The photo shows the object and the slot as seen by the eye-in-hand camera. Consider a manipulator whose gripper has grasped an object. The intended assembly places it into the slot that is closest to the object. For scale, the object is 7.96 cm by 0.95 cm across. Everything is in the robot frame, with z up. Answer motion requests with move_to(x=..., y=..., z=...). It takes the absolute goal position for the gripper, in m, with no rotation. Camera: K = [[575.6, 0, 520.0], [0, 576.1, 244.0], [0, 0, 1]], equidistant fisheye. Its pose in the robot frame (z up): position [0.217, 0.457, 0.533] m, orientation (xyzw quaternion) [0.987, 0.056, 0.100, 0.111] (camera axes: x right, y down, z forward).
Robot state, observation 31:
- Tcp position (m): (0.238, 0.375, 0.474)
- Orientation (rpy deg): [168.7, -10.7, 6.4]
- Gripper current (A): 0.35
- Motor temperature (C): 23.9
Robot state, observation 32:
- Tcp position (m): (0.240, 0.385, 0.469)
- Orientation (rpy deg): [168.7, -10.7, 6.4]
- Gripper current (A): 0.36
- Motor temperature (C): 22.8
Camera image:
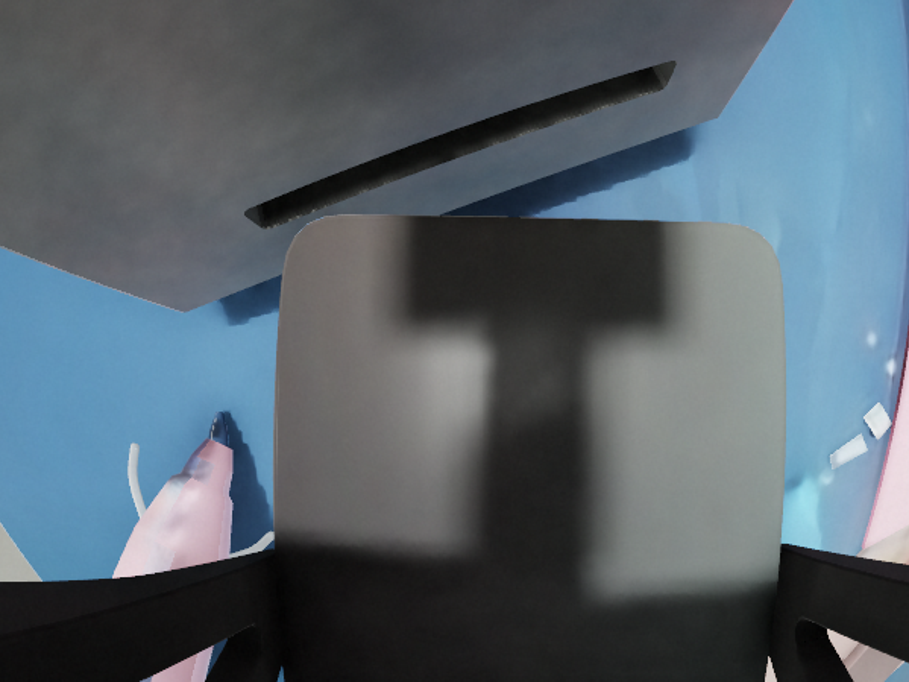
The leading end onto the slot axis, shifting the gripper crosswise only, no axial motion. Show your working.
Now at (0.240, 0.385, 0.469)
Move by (-0.004, -0.004, -0.003)
x: 0.240 - 0.004 = 0.236
y: 0.385 - 0.004 = 0.381
z: 0.469 - 0.003 = 0.466
Final answer: move_to(x=0.236, y=0.381, z=0.466)
